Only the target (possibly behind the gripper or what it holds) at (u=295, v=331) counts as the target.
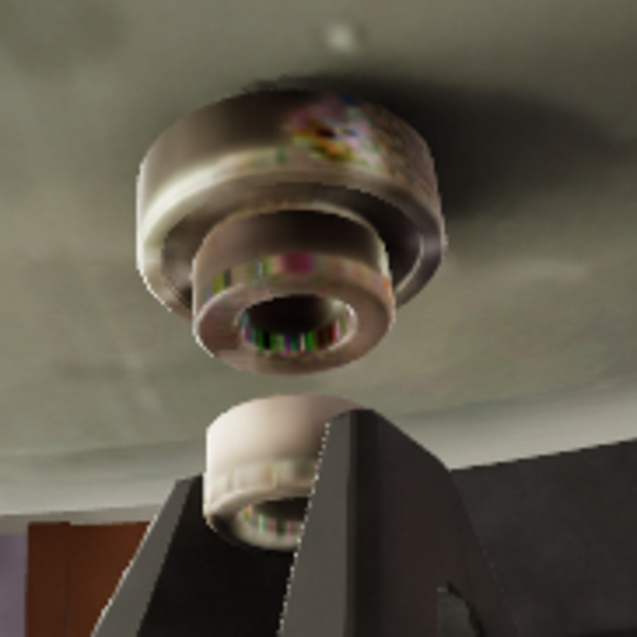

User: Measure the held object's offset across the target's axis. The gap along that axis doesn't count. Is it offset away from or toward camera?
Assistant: Toward
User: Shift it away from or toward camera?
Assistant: Away
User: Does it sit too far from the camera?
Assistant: No.
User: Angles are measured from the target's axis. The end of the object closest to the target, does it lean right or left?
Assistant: It leans right.
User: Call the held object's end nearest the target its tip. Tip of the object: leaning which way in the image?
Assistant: Right
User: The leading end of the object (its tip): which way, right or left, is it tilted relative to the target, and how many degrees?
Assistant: Right, 4°
